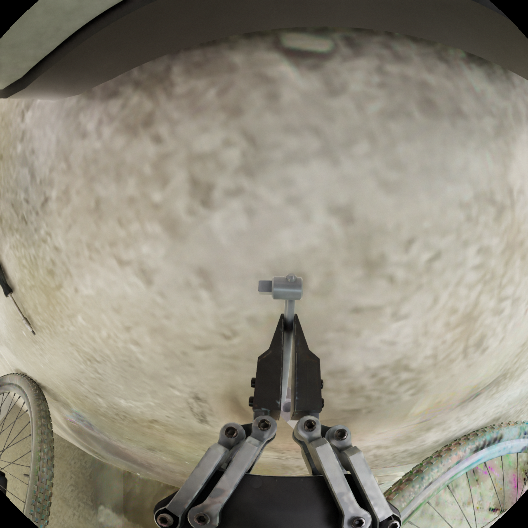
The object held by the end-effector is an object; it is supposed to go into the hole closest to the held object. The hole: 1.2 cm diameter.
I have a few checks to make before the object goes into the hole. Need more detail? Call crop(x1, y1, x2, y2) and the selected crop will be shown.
crop(230, 360, 330, 460)
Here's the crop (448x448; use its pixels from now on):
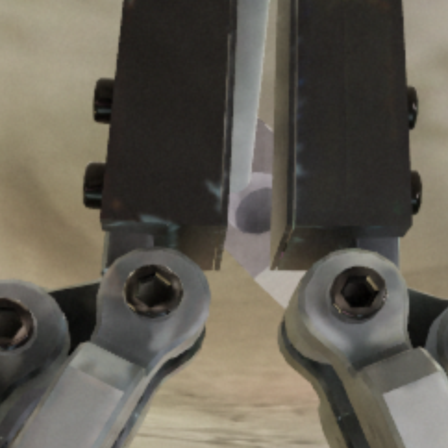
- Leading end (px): (232, 182)
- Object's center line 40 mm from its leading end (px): (245, 40)
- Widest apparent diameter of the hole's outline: 67 px
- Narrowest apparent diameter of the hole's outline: 60 px
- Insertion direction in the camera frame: [0.26, 0.73, 0.63]
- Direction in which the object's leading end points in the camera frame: [0.00, 0.92, 0.40]
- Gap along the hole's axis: 2.3 mm
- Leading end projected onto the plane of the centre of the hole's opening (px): (235, 186)
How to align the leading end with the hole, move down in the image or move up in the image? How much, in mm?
Down, 3.7 mm
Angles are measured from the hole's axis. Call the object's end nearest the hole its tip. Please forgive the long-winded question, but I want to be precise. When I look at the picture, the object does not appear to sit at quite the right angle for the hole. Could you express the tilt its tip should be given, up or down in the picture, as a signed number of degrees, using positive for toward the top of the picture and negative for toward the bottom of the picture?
+17°
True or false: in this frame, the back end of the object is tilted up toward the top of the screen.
True
